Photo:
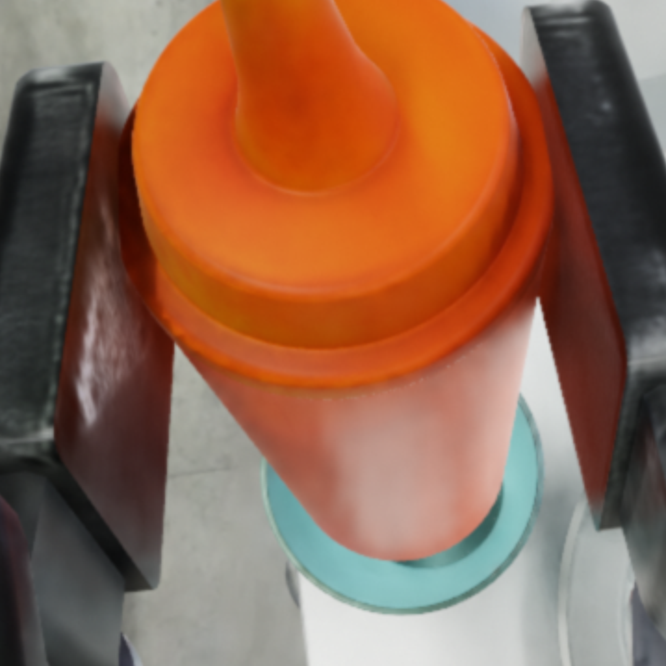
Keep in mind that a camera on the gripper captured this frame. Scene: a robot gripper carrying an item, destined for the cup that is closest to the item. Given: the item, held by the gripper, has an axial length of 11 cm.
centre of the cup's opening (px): [400, 471]
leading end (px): [398, 457]
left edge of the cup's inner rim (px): [265, 471]
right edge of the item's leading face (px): [505, 457]
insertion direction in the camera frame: [0.08, 0.07, 0.99]
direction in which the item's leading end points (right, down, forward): [0.05, 0.25, 0.97]
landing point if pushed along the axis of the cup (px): [401, 459]
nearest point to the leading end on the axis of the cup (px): [398, 469]
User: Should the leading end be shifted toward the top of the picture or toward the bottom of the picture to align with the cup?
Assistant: down
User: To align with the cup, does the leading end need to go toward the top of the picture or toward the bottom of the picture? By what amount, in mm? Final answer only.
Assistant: 2 mm down
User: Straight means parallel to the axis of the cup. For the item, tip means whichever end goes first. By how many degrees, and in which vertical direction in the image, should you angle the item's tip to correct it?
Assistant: 11° up
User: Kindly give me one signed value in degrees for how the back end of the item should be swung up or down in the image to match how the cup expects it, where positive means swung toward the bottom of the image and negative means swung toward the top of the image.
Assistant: +11°
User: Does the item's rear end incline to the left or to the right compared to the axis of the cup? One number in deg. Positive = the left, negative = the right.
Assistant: -1
